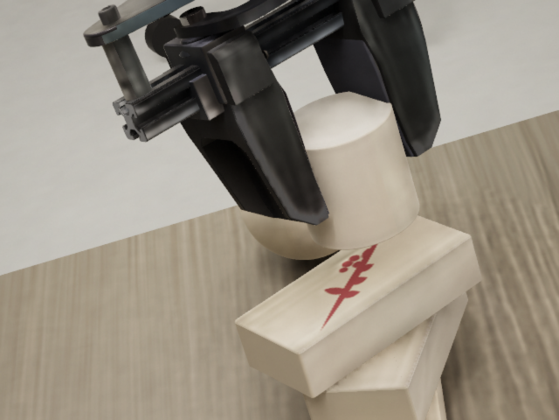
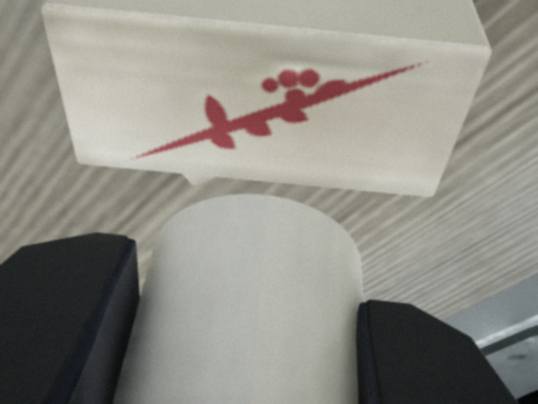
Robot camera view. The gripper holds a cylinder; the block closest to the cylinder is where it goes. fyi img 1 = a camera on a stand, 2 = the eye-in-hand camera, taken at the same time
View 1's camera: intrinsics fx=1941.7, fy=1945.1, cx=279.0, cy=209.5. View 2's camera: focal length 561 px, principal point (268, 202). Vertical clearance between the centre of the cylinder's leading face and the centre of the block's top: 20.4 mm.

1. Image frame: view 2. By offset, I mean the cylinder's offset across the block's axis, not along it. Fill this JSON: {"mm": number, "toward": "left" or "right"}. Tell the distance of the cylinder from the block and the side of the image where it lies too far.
{"mm": 2.0, "toward": "right"}

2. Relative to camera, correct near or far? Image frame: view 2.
Near
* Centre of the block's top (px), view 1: (352, 277)
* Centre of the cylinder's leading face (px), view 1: (364, 219)
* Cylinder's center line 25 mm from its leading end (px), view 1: (339, 135)
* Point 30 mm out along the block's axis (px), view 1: (323, 181)
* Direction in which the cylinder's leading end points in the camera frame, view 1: [0.27, 0.85, 0.46]
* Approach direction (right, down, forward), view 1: [0.27, 0.84, 0.47]
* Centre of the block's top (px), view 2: (260, 114)
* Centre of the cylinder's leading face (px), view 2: (256, 265)
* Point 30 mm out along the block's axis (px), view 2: (240, 273)
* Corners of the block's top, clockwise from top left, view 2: (36, 4), (496, 48), (434, 199), (76, 165)
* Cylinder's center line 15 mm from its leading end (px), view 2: (247, 363)
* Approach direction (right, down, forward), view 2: [0.07, -0.72, 0.69]
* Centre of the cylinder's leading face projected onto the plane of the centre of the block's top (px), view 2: (266, 168)
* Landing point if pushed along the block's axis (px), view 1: (383, 285)

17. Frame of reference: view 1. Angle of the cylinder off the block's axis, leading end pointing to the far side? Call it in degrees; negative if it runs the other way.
-0.4
